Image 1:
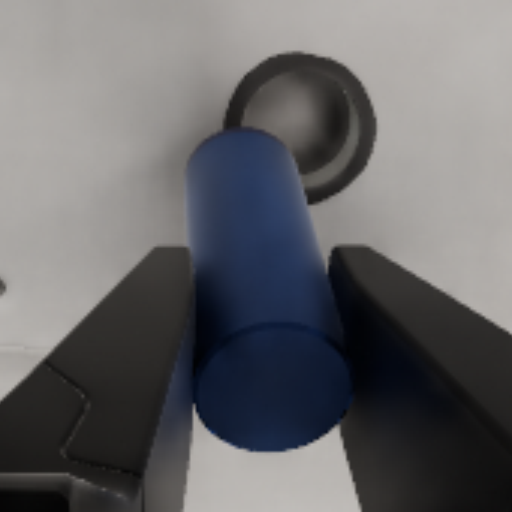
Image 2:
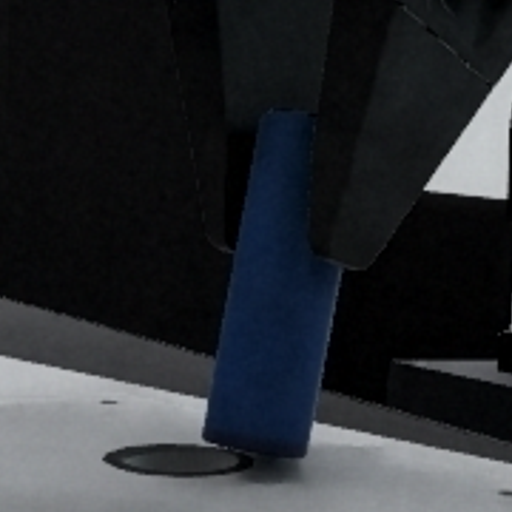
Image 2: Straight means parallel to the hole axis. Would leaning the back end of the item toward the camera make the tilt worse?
No
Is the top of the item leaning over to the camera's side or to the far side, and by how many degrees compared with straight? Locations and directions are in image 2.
To the far side, 8 degrees.
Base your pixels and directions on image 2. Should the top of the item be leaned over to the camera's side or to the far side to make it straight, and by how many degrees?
To the camera's side, 8 degrees.
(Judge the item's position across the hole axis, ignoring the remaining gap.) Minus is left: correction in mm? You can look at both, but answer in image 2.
-11 mm
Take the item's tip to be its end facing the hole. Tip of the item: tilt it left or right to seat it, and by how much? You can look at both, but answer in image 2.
Right by 8°
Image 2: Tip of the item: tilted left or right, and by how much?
Left by 8°
